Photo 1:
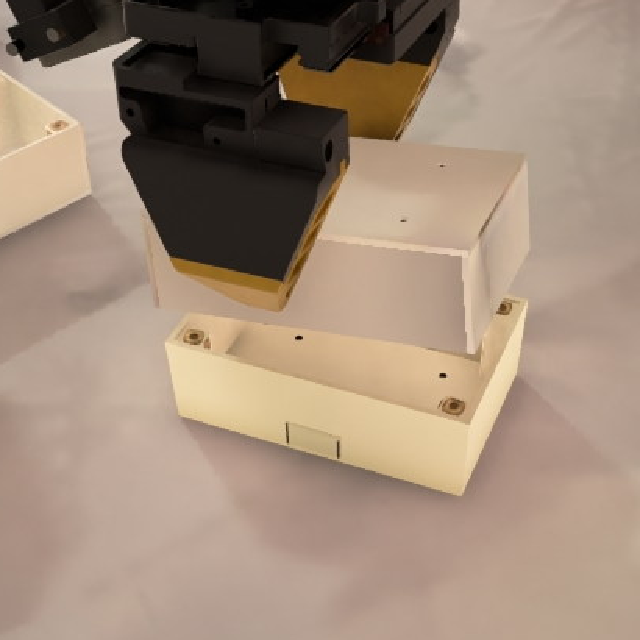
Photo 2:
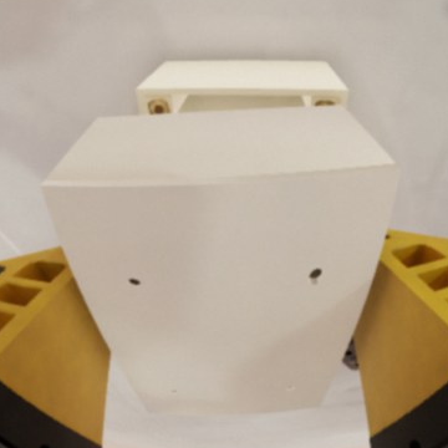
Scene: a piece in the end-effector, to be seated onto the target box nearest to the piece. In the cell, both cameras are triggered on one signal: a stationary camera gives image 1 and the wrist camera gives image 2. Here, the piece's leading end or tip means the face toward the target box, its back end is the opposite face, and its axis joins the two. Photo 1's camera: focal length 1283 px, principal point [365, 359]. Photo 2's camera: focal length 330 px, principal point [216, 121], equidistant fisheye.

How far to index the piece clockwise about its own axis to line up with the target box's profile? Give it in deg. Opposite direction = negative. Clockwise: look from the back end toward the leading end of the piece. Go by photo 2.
+1
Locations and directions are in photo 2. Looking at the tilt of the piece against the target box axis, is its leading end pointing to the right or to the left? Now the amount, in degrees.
left, 6°
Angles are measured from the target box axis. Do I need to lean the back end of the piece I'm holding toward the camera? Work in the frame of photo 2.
No.
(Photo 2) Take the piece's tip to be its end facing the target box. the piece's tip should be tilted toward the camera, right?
yes
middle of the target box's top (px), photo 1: [349, 320]
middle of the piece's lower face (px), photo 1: [345, 277]
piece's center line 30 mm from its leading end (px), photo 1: [338, 197]
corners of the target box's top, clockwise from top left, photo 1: [248, 231], [528, 299], [469, 425], [163, 342]
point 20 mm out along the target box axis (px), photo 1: [349, 275]
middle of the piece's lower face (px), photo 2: [227, 264]
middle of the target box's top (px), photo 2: [241, 221]
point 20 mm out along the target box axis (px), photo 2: [237, 260]
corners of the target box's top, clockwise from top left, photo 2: [134, 88], [349, 89], [308, 299], [174, 293]
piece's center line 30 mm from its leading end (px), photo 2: [229, 336]
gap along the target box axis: 21.9 mm
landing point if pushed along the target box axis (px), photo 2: [232, 221]
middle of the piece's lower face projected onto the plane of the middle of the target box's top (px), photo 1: [346, 326]
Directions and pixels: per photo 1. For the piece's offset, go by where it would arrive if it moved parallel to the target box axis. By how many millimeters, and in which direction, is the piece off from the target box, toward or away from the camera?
3.1 mm toward the camera
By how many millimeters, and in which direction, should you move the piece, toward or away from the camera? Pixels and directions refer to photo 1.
3.1 mm away from the camera
